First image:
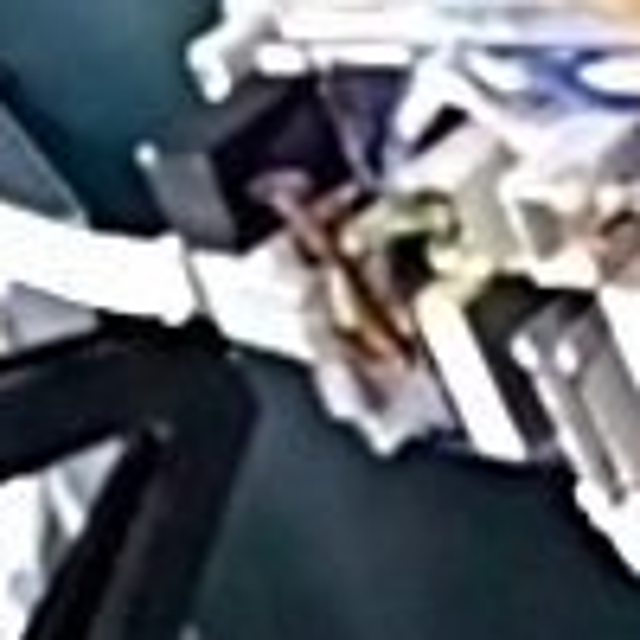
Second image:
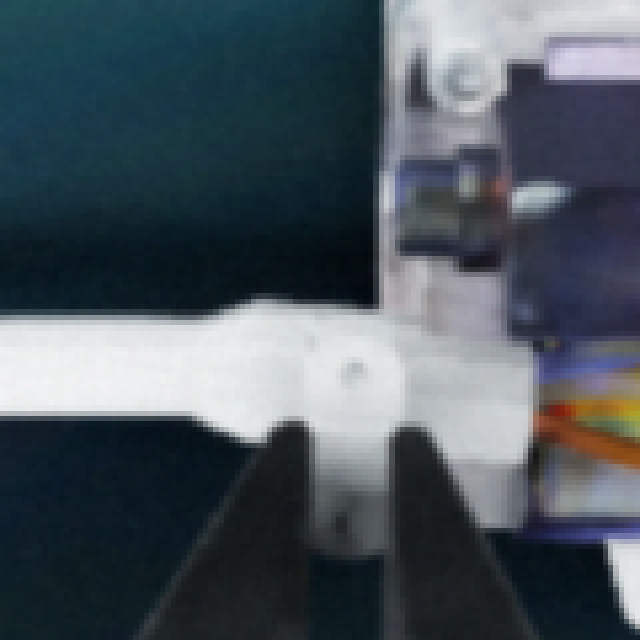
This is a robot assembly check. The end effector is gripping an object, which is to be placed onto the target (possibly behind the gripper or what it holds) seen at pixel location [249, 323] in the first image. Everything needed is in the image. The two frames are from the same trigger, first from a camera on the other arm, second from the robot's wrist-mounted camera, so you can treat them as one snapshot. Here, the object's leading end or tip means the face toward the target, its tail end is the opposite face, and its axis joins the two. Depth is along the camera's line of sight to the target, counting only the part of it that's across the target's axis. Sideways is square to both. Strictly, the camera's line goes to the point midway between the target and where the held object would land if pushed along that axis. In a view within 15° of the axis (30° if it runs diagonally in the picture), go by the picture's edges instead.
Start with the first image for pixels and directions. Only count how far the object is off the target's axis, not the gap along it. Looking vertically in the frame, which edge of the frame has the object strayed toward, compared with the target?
The top edge
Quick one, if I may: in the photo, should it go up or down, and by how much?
Down, 4 mm
